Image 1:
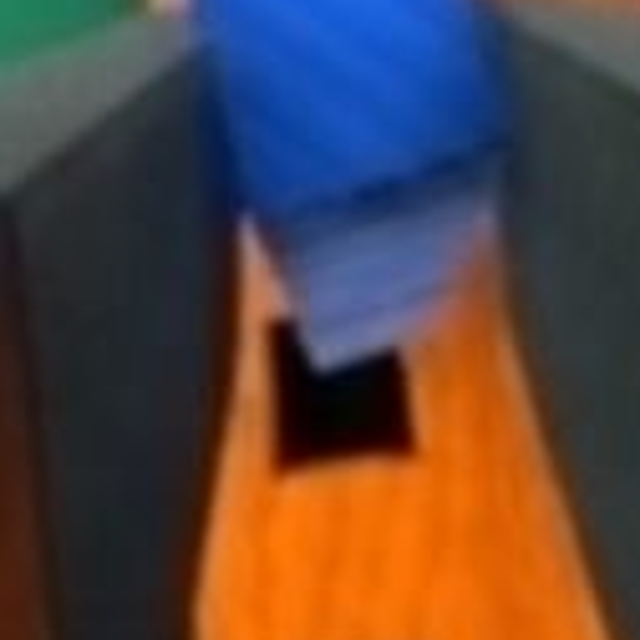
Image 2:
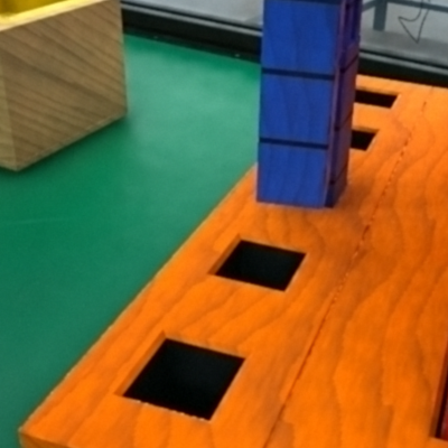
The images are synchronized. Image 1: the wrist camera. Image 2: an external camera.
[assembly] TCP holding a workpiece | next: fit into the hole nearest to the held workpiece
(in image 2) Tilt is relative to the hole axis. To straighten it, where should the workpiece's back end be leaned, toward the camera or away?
It should be leaned toward the camera.
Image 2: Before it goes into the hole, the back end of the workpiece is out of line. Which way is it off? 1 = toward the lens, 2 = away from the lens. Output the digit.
2
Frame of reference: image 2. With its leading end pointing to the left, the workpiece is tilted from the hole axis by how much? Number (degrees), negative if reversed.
1
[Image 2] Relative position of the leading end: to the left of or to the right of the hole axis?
right
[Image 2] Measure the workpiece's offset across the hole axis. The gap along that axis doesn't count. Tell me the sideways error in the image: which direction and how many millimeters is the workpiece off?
Right, 6.2 mm
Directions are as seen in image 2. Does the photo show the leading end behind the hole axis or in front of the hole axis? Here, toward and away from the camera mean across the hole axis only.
behind
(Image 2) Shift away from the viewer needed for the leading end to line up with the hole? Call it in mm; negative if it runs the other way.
-8.2
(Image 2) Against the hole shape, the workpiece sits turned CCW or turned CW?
CCW
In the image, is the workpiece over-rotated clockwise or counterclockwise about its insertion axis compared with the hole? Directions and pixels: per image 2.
counterclockwise
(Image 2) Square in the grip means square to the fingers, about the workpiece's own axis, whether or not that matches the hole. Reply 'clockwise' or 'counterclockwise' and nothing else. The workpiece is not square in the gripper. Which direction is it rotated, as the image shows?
counterclockwise
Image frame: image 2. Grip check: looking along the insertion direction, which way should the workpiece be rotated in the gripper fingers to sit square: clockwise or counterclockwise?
Clockwise
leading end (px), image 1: (359,284)
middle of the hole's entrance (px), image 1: (340,384)
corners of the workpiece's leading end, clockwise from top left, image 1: (279,239), (401,199), (440,329), (316,371)
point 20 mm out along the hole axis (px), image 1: (338,383)
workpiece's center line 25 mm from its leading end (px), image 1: (358,262)
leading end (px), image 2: (293,191)
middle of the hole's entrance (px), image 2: (261,260)
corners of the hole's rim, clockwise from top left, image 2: (240,233), (309,248), (285,290), (209,273)
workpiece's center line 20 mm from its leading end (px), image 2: (299,102)
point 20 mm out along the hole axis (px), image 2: (264,176)
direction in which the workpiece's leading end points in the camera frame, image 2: [-0.08, 0.89, 0.45]
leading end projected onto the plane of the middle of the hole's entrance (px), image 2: (290,241)
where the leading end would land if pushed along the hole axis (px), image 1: (359,289)
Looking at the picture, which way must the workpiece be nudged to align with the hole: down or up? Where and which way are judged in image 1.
Down
